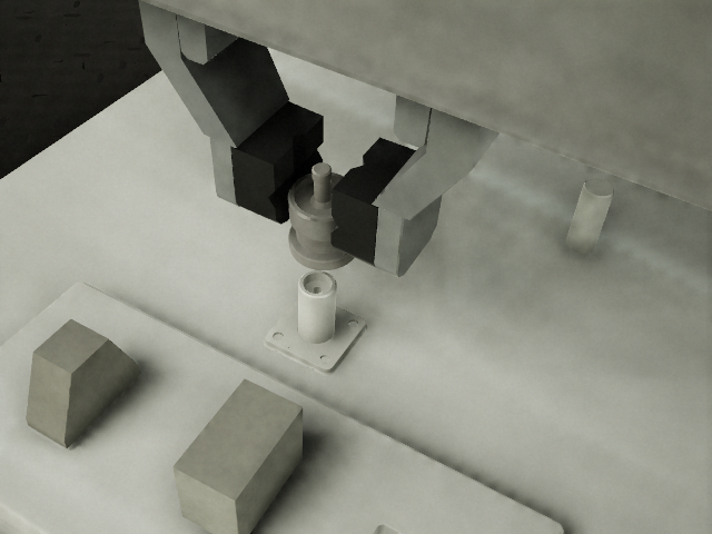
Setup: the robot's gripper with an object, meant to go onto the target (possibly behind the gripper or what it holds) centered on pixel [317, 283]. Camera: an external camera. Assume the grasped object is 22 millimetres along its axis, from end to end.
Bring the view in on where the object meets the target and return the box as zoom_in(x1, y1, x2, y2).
zoom_in(180, 110, 440, 370)
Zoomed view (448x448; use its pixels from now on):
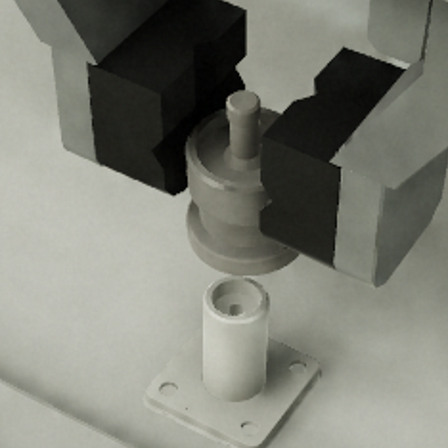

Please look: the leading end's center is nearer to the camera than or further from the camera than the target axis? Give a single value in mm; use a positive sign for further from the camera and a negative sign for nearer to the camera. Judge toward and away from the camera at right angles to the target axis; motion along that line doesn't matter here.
2.0

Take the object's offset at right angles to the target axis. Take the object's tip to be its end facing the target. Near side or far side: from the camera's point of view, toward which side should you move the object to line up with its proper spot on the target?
Near side

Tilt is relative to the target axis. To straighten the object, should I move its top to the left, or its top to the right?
Top to the right

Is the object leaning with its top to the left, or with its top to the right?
Top to the left

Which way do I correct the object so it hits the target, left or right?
left

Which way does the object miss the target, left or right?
right

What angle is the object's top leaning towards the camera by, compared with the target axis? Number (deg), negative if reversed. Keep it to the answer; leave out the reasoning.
6.6

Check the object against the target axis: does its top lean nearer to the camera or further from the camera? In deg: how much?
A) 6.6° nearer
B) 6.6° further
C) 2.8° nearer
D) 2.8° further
A

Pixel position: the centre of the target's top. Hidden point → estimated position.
(236, 297)

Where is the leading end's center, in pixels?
(248, 231)

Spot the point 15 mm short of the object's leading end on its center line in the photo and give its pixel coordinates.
(245, 144)

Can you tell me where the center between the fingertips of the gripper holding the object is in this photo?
(251, 193)

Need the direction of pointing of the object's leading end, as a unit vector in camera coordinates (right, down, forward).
[0.00, 0.63, 0.78]

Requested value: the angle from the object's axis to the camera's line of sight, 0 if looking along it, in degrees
40.5°

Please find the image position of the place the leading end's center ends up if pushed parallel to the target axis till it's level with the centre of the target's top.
(246, 286)
